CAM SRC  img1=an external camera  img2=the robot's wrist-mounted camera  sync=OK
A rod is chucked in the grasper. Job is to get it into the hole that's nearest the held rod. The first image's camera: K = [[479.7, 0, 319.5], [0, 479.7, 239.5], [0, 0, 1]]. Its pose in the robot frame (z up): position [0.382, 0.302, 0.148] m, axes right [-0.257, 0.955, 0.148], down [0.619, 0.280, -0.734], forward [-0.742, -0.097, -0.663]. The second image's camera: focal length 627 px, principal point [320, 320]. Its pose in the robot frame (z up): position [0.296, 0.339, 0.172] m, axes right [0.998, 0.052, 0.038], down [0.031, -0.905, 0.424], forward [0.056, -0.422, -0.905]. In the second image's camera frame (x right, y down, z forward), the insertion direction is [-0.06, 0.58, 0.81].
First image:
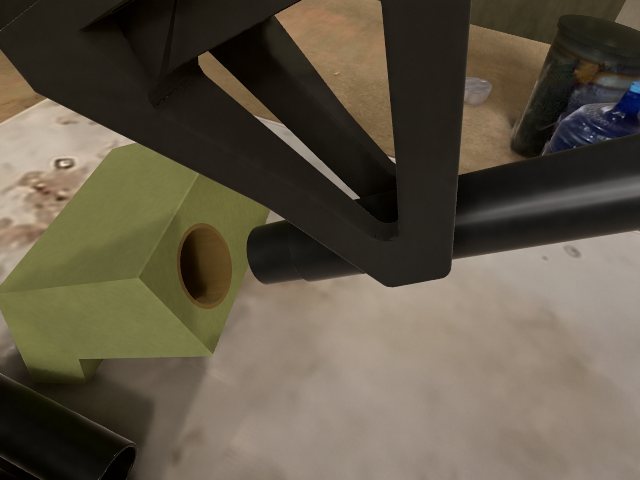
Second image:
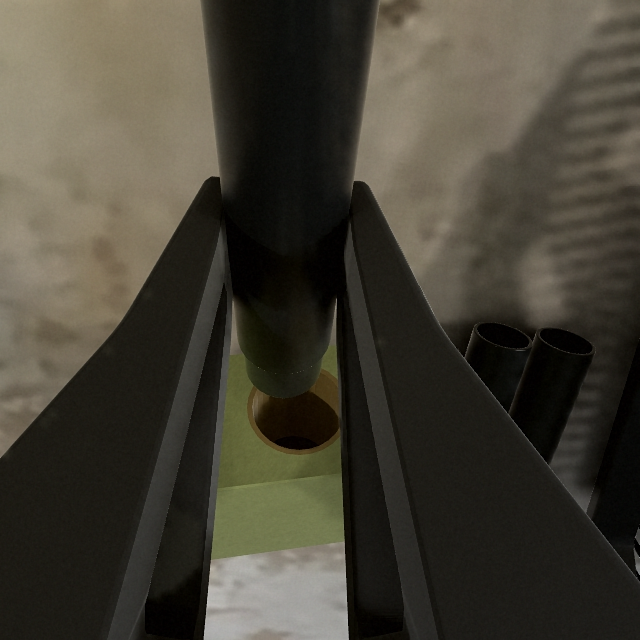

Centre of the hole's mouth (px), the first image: [206, 265]
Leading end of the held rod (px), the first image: [263, 255]
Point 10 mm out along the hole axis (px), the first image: [238, 261]
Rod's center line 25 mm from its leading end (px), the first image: [352, 238]
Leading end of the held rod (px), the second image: [283, 363]
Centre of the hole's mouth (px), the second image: [298, 406]
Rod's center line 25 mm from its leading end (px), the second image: [284, 295]
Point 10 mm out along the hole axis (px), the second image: [300, 384]
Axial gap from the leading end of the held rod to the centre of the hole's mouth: 15.4 mm
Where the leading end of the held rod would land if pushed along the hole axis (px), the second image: [282, 400]
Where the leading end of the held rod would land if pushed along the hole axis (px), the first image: [215, 261]
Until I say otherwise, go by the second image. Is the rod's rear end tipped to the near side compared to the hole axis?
Yes
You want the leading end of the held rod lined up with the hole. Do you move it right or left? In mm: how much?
3.7 mm right
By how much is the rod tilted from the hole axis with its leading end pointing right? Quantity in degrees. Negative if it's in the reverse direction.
+0.3
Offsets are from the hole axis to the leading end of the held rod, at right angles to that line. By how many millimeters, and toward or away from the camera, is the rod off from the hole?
1.5 mm away from the camera.
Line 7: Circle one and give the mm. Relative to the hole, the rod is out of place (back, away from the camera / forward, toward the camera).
Back, away from the camera, 1.5 mm
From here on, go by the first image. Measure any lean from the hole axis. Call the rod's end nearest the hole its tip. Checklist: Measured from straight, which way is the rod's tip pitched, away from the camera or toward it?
The tip is pitched 2.2° away from the camera.
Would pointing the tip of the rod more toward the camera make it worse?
No
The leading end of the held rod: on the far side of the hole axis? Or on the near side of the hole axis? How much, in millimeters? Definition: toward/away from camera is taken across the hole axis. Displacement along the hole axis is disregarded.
3.8 mm to the far side
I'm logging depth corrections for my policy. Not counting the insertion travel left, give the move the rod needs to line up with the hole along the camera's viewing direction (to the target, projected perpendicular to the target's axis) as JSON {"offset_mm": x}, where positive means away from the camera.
{"offset_mm": -3.8}
